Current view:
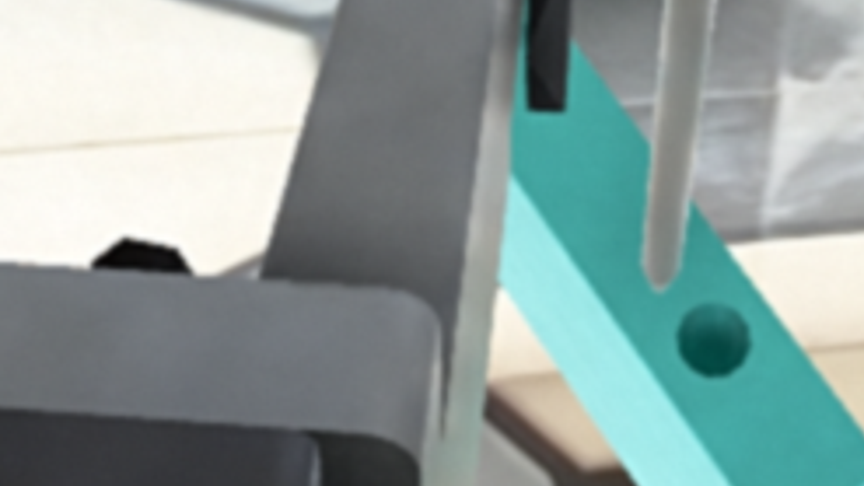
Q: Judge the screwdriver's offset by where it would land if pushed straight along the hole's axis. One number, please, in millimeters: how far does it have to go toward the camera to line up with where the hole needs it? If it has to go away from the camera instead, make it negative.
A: -2.0 mm
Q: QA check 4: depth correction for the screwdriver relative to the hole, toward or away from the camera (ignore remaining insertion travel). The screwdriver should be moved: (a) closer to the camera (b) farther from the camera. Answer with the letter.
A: b
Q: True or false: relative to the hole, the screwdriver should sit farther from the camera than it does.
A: True
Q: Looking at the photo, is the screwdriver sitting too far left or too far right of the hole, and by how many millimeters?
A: Too far left, 7.1 mm
